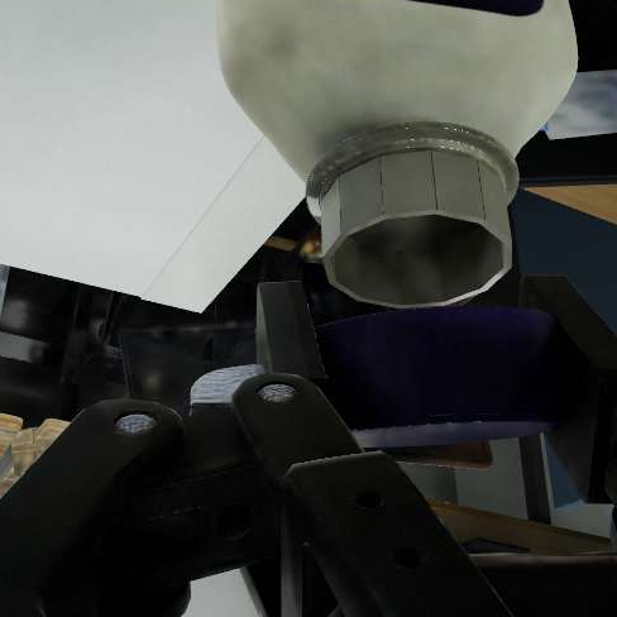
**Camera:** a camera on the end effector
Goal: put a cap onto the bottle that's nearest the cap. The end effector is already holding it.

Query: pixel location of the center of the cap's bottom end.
[422, 330]
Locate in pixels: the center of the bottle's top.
[417, 263]
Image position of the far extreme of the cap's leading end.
[423, 351]
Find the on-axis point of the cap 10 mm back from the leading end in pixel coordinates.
[428, 392]
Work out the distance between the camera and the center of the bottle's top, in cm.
18.4 cm
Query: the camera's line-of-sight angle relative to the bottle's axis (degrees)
59
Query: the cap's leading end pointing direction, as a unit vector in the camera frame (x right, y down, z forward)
[-0.03, -0.96, 0.29]
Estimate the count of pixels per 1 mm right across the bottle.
5.5
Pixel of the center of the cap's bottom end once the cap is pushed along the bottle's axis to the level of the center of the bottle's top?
[413, 221]
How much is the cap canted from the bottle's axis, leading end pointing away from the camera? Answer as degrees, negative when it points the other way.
-16
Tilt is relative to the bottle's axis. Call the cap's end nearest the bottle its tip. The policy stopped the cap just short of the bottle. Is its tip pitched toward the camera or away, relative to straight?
Its tip is pitched toward the camera.
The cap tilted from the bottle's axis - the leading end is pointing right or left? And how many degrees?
1 degree left
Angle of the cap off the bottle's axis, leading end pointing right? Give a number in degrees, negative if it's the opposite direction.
-1
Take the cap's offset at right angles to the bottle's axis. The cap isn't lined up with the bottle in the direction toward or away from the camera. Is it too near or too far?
Too near
